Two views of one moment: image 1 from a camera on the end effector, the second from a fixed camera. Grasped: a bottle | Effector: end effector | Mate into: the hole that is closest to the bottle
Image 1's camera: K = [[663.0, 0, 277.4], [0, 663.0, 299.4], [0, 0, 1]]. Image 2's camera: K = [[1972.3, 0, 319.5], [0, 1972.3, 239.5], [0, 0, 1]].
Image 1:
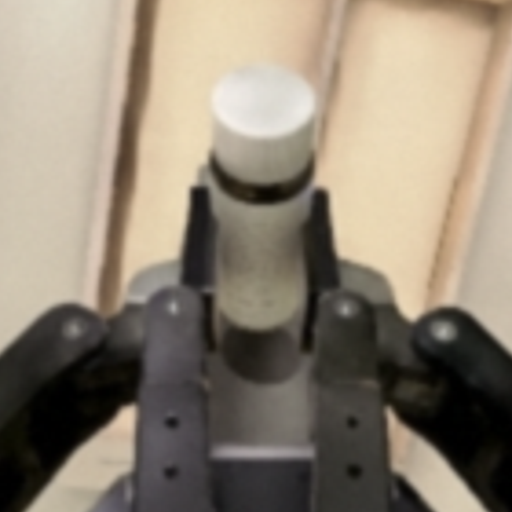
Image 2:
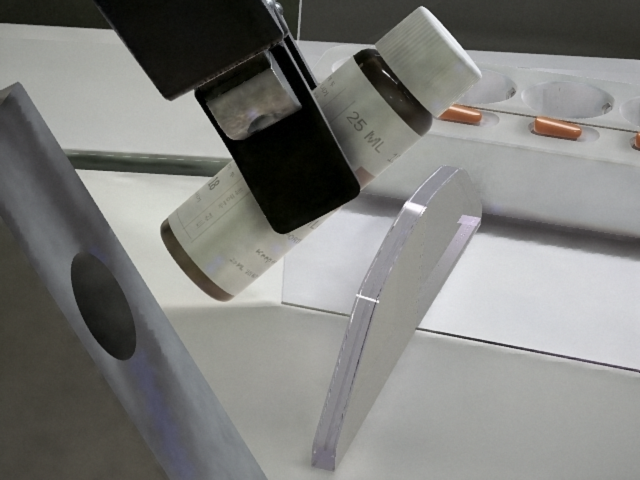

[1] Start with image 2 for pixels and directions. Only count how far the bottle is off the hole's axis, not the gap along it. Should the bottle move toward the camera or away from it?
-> toward
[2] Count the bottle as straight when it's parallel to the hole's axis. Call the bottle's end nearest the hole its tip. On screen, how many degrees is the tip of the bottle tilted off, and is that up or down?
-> 16°, down
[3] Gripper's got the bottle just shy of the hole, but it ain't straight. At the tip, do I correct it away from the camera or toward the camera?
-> Away
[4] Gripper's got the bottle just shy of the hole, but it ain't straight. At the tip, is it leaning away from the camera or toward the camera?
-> Toward
